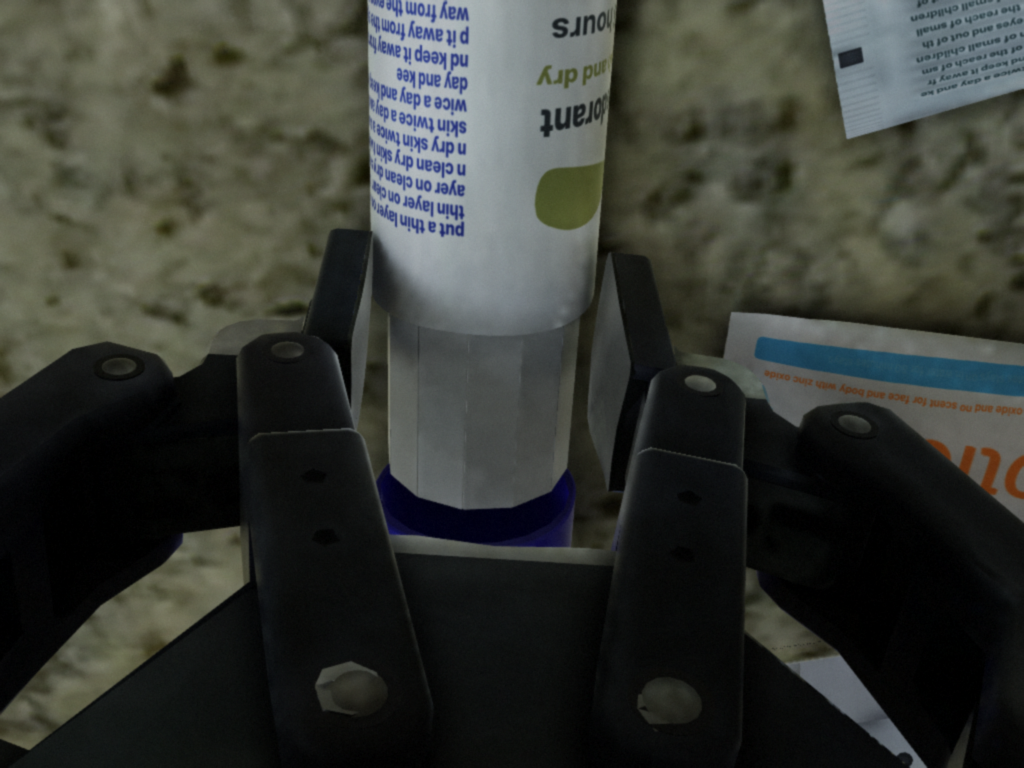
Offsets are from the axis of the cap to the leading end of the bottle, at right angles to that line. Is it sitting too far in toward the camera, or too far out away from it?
Too far out away from it
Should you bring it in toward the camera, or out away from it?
In toward the camera
